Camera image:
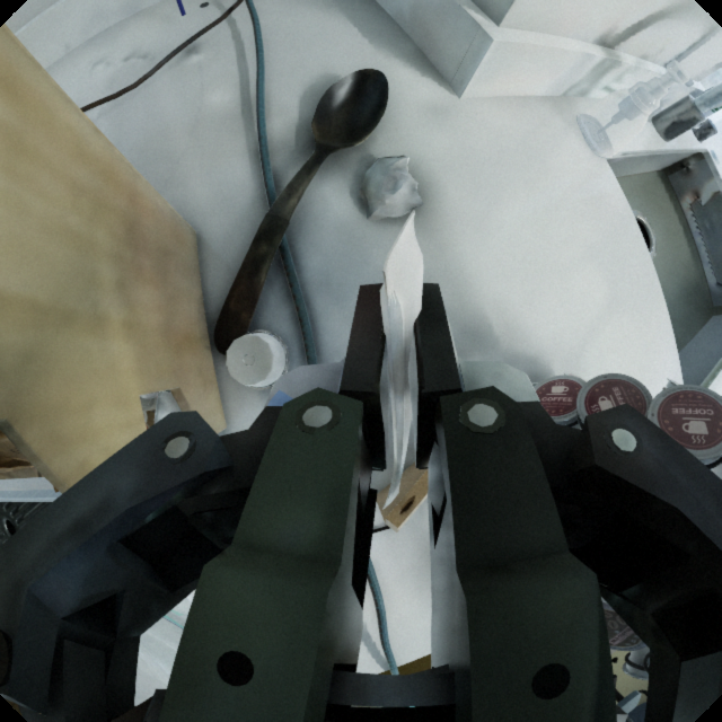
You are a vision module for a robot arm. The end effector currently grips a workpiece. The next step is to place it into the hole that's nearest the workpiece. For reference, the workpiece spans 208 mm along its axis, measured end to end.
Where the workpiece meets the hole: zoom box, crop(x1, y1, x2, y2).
crop(330, 440, 450, 560)
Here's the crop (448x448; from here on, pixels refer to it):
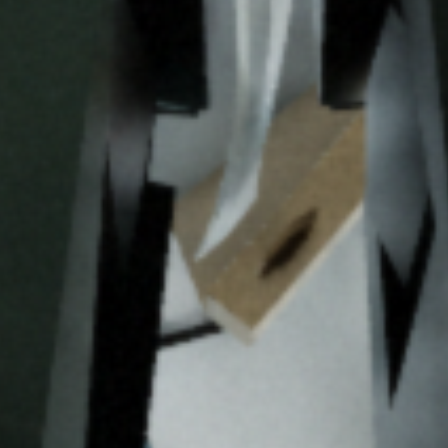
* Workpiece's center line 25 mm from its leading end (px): (226, 209)
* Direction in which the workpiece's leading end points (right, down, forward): [0.08, 0.54, 0.84]

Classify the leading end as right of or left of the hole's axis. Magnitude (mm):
11.5 mm left

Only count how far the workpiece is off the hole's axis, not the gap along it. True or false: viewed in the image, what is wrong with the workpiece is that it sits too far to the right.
False
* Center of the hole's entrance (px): (288, 244)

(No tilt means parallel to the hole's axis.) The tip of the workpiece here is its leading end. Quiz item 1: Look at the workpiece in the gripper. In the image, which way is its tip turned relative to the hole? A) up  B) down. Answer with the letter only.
A

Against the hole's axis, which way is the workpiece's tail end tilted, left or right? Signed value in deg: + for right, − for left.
-0.8

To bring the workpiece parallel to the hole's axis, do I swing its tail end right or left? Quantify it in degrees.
0.8 degrees right
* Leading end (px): (226, 231)
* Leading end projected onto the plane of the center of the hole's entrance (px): (225, 234)
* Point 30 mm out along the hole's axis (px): (299, 205)

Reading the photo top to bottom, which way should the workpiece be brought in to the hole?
Toward the bottom

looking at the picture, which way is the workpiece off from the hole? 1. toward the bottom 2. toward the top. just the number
2
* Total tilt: 4.2 degrees
